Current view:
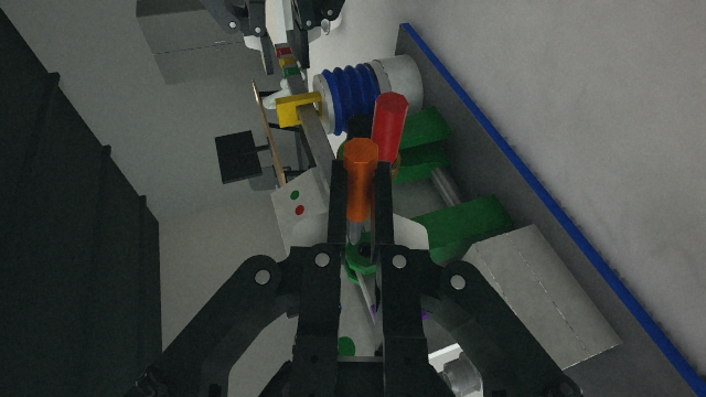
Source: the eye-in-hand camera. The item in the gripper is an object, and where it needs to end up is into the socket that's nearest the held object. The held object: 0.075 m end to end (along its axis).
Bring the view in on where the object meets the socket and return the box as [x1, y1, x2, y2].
[310, 180, 430, 300]
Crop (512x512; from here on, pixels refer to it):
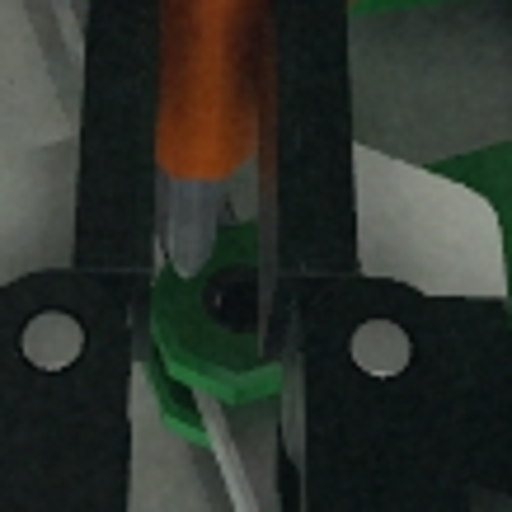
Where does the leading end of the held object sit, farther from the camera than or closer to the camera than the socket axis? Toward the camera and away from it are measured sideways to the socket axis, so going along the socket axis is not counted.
Closer
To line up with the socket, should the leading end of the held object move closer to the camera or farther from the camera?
Farther
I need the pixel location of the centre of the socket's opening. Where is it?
(240, 298)
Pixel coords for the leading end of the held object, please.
(188, 268)
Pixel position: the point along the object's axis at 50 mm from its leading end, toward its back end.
(205, 39)
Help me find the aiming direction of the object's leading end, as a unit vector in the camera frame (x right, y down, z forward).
[-0.03, 0.57, 0.82]
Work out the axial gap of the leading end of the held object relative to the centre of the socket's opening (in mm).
12.4 mm
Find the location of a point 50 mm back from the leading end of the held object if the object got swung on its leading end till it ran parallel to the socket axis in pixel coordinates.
(216, 41)
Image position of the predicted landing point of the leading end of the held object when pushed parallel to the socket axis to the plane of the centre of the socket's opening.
(182, 310)
